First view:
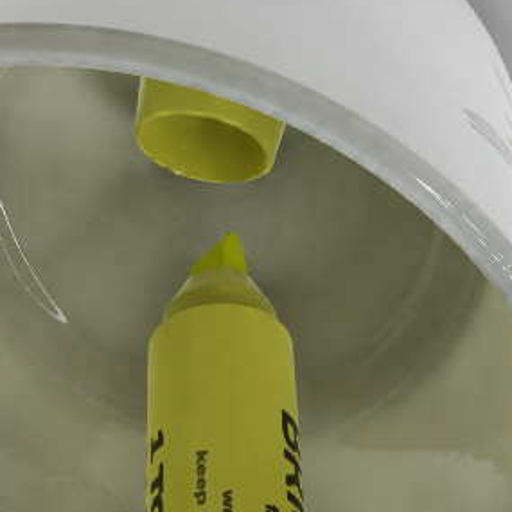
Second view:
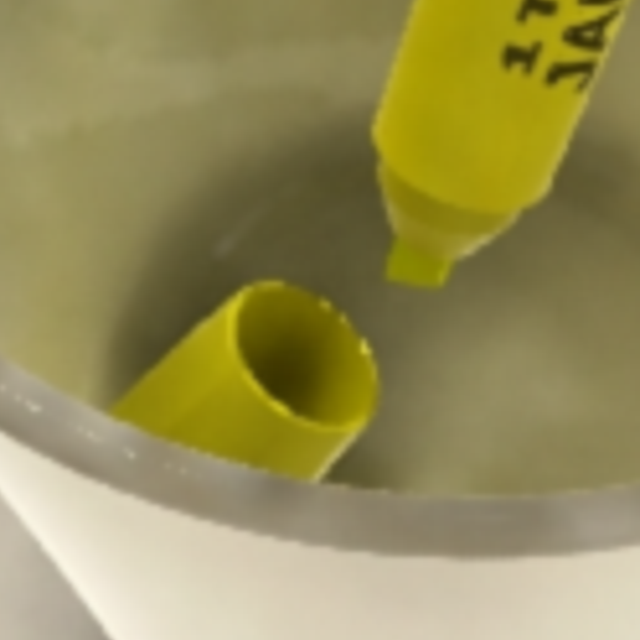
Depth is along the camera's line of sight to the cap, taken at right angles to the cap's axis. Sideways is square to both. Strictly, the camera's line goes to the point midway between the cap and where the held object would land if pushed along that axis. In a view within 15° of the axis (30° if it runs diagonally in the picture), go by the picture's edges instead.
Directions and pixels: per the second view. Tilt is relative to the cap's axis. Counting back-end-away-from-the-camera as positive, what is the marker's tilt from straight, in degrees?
-6 degrees

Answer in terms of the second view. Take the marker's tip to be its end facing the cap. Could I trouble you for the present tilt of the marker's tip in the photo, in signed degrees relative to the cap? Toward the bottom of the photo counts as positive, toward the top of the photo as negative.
+19°

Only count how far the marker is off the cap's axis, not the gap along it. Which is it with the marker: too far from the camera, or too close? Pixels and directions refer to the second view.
Too far from the camera, 8.4 mm.

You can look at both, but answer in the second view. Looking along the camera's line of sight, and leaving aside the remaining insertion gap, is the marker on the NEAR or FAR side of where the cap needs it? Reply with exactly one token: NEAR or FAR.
FAR

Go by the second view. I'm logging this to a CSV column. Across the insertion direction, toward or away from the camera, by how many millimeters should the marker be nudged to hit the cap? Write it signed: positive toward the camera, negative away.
8.4
